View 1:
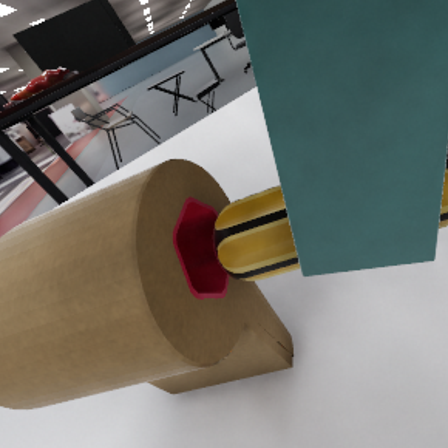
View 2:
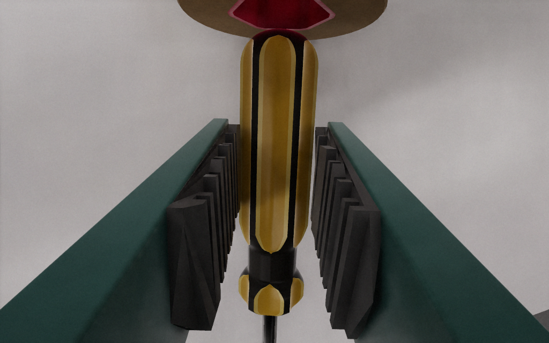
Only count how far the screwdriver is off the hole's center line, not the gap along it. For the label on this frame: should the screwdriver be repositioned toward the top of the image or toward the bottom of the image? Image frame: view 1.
Top
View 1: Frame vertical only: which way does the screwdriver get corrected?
Toward the top
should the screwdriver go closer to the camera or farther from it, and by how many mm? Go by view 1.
closer to the camera, 1 mm
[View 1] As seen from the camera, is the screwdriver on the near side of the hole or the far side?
far
